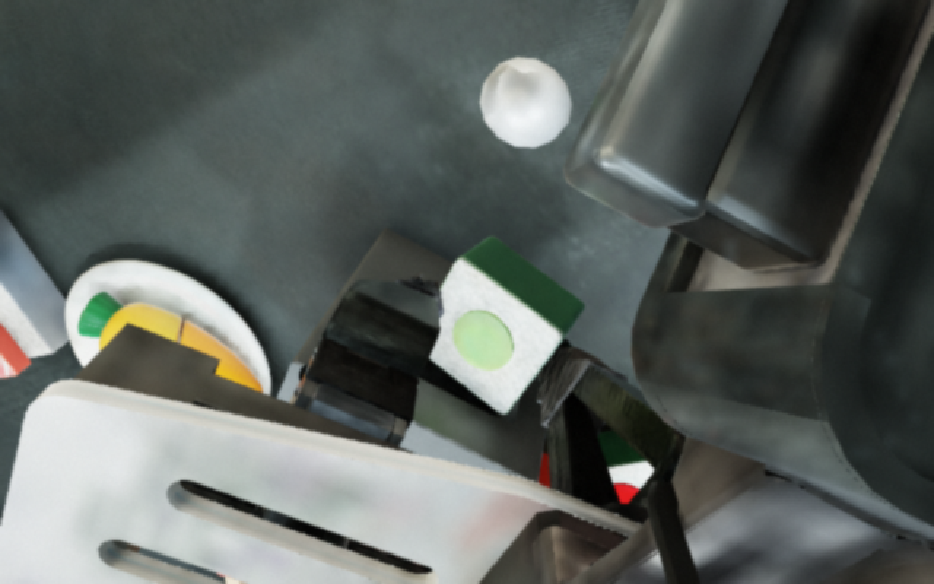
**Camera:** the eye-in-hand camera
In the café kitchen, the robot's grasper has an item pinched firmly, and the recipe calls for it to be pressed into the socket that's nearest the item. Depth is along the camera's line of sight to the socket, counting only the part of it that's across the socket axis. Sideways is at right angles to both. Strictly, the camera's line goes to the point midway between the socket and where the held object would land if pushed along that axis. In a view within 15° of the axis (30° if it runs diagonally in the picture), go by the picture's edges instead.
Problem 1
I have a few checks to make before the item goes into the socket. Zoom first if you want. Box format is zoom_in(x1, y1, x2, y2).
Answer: zoom_in(350, 250, 560, 460)
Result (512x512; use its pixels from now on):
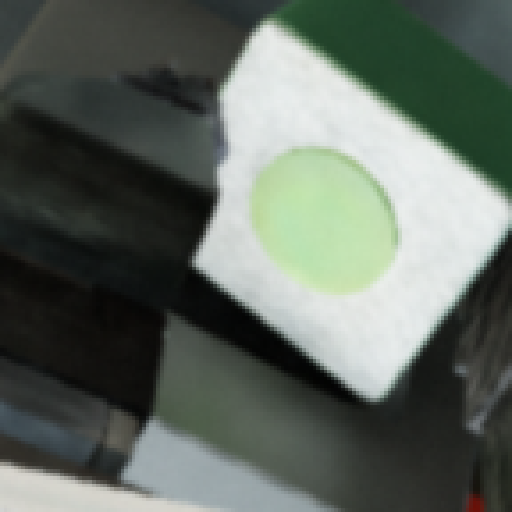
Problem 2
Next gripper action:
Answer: Twist the item 16° counterclockwise, as seen from its back end. Then guide it straight in.
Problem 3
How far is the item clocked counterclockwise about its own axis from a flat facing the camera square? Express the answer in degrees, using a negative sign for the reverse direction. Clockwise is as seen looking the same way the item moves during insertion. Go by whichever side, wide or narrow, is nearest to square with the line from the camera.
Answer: -6
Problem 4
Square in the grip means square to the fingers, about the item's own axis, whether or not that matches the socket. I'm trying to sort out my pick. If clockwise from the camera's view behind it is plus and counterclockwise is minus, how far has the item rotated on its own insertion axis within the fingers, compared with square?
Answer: 23°
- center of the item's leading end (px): [293, 279]
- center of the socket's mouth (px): [280, 295]
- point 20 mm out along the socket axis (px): [347, 193]
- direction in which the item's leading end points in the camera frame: [-0.43, 0.72, 0.55]
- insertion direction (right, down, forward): [-0.42, 0.71, 0.56]
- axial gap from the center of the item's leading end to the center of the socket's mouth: 3.6 mm
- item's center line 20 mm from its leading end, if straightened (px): [360, 175]
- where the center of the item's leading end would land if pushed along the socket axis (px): [281, 296]
